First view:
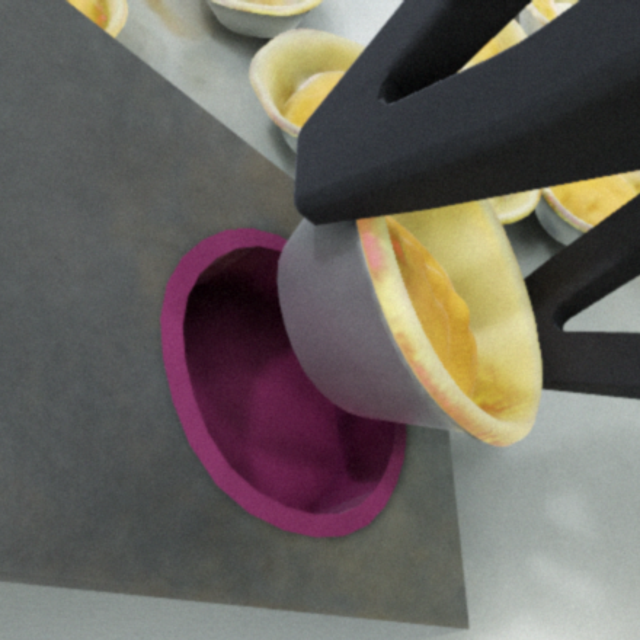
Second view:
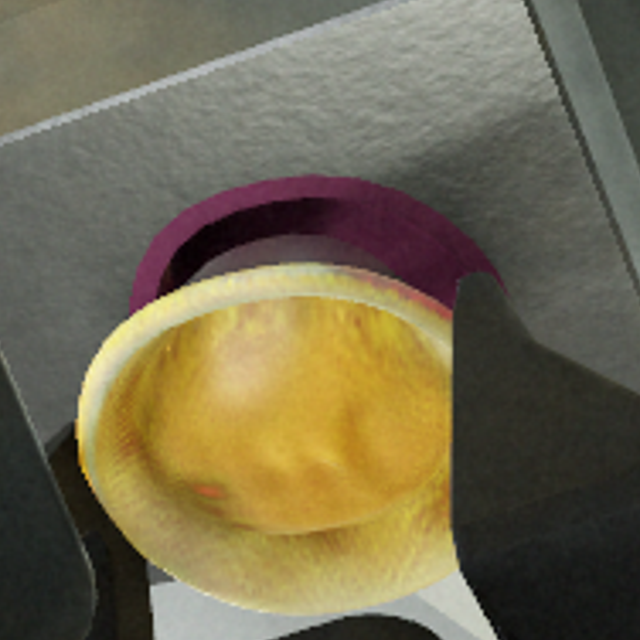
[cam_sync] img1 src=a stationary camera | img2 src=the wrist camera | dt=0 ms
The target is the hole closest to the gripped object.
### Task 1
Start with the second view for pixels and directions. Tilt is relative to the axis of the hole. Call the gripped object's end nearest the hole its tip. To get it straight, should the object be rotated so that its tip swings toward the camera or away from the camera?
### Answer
Toward the camera
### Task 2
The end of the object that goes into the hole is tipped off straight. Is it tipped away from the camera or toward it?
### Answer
away
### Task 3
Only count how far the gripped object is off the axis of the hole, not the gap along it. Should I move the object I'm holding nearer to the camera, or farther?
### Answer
I should move it farther.
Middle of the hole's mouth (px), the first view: (306, 373)
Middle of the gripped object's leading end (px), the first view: (338, 324)
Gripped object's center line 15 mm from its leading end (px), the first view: (417, 291)
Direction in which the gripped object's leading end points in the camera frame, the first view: [-0.88, 0.32, 0.35]
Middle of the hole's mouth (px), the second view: (318, 341)
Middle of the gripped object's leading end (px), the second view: (295, 335)
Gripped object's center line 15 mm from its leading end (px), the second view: (297, 410)
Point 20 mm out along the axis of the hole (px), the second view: (304, 443)
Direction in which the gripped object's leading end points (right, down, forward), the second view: [0.04, -0.57, 0.82]
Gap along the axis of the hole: 6.8 mm
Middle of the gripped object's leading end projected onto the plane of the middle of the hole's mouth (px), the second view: (300, 303)
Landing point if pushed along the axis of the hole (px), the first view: (308, 340)
